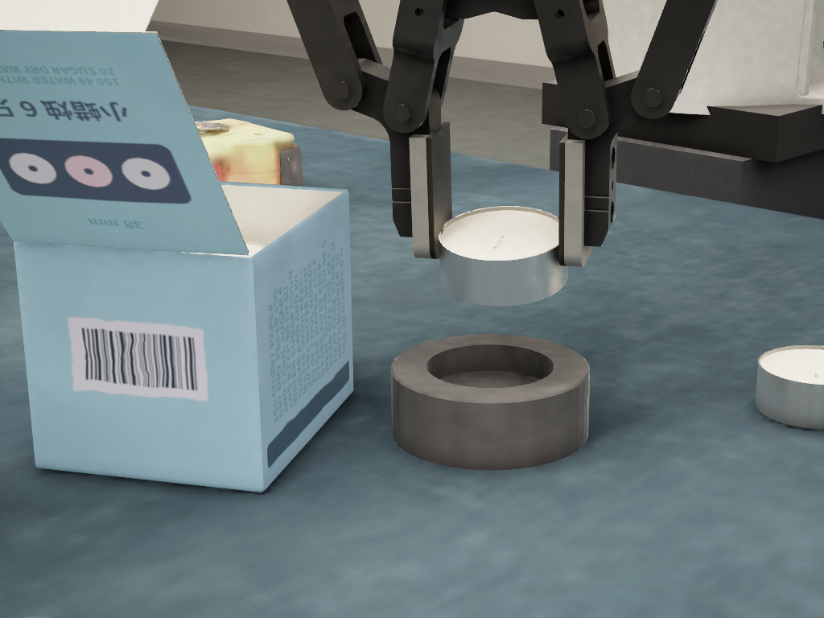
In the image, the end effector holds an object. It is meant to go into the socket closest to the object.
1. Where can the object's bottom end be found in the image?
(504, 277)

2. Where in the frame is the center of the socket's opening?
(490, 365)

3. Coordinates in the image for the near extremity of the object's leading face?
(505, 307)

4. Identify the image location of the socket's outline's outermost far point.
(490, 344)

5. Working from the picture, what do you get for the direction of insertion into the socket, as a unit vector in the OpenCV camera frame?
[0.01, 0.95, 0.31]

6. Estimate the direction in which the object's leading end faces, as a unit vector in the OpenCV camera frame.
[0.06, 0.88, 0.46]

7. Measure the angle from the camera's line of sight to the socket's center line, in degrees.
70°

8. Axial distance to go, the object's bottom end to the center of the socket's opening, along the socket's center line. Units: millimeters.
31.7 mm

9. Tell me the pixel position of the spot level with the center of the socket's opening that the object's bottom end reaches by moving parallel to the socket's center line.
(504, 377)

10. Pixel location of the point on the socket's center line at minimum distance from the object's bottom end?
(490, 267)

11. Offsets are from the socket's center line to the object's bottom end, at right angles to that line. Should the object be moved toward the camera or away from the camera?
away from the camera

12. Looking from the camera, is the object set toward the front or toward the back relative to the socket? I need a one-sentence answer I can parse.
It is set toward the front.

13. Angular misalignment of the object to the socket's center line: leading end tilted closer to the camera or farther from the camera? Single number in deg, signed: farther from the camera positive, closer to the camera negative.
10

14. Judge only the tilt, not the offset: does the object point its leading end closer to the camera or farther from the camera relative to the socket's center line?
Farther
